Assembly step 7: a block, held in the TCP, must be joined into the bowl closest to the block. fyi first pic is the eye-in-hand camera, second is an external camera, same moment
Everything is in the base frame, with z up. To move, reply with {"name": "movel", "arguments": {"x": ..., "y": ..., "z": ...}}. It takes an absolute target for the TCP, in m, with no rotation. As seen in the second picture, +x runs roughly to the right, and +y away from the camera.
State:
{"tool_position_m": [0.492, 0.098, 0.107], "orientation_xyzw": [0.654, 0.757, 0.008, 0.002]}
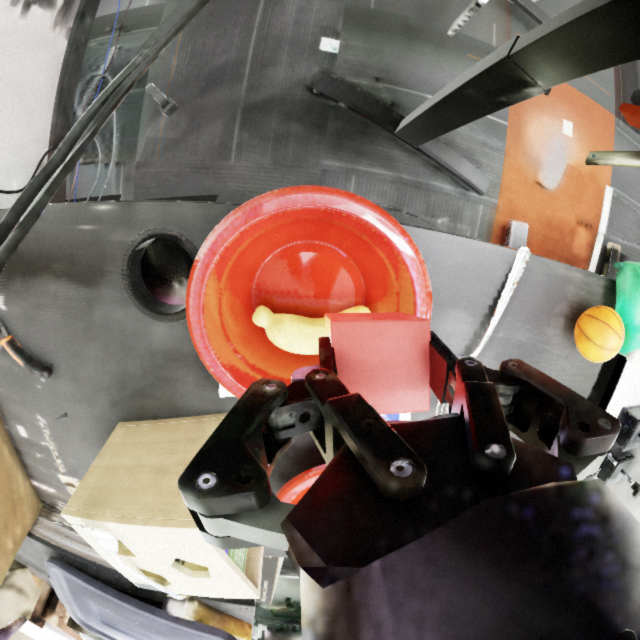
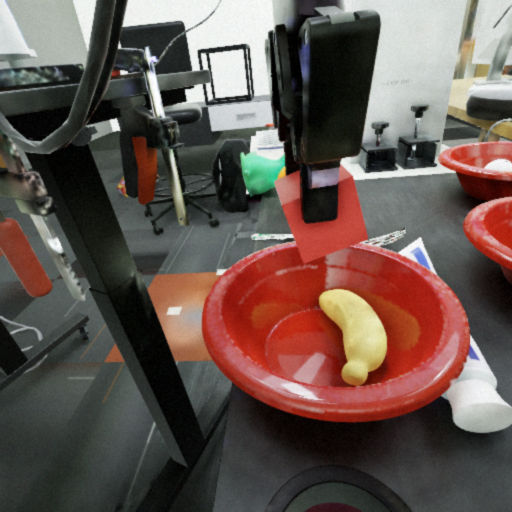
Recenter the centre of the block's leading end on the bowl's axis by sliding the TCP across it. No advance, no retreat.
{"name": "movel", "arguments": {"x": 0.487, "y": 0.063, "z": 0.107}}
